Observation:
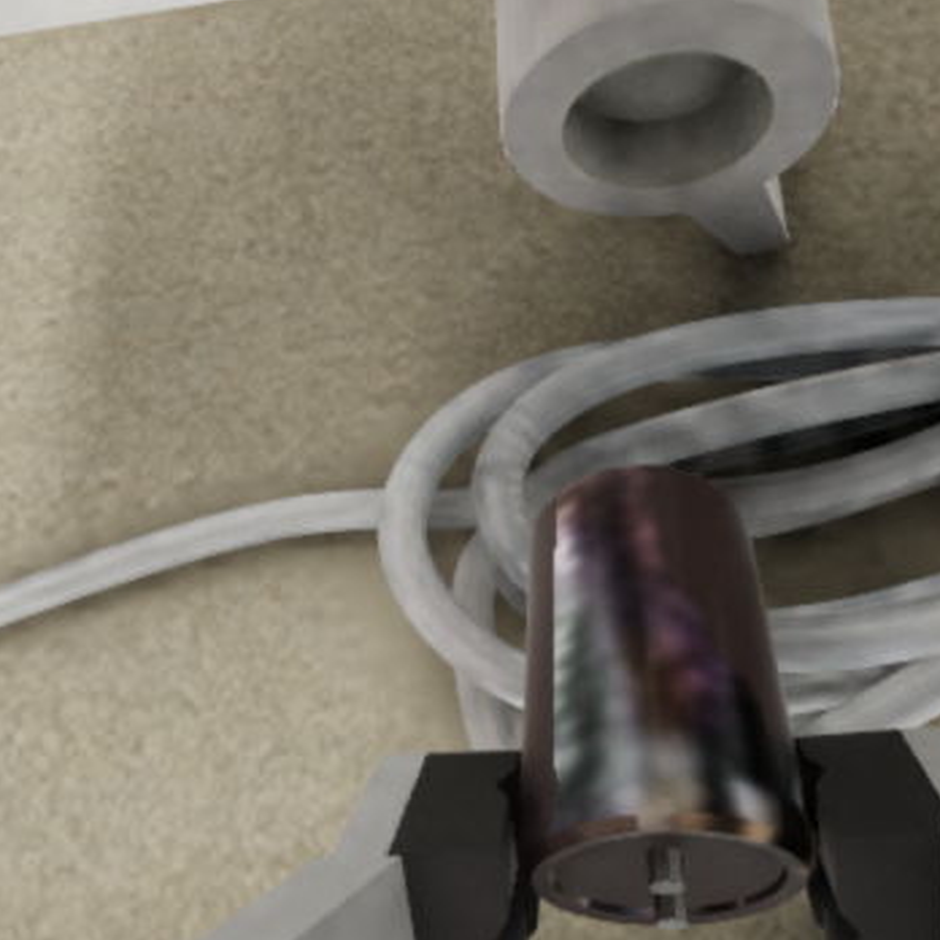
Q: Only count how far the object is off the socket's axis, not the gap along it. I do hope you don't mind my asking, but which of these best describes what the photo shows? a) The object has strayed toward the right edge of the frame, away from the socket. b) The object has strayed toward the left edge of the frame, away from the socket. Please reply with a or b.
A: b
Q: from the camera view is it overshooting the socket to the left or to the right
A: to the left
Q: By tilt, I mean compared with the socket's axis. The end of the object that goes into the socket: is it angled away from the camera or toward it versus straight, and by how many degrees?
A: Away from the camera, 30°
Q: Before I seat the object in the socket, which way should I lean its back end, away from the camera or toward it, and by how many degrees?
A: Away from the camera, by 30 degrees.
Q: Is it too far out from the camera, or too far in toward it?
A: Too far out from the camera, 2.6 mm.
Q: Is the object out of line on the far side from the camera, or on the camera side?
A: On the far side from the camera, 2.6 mm.
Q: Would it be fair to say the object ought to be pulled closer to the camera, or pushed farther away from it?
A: pulled
